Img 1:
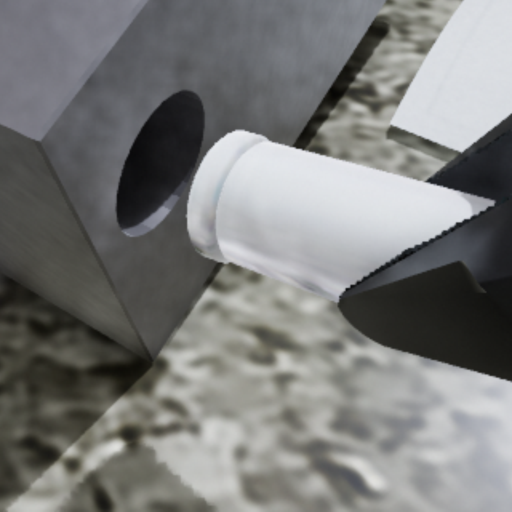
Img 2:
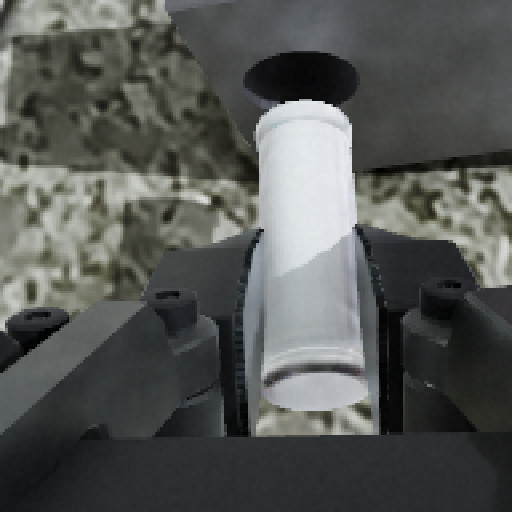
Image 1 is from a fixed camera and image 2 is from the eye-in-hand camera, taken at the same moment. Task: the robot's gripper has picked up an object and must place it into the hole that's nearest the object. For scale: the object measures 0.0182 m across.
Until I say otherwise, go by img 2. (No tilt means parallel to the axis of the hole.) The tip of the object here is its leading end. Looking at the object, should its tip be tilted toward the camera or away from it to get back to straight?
toward
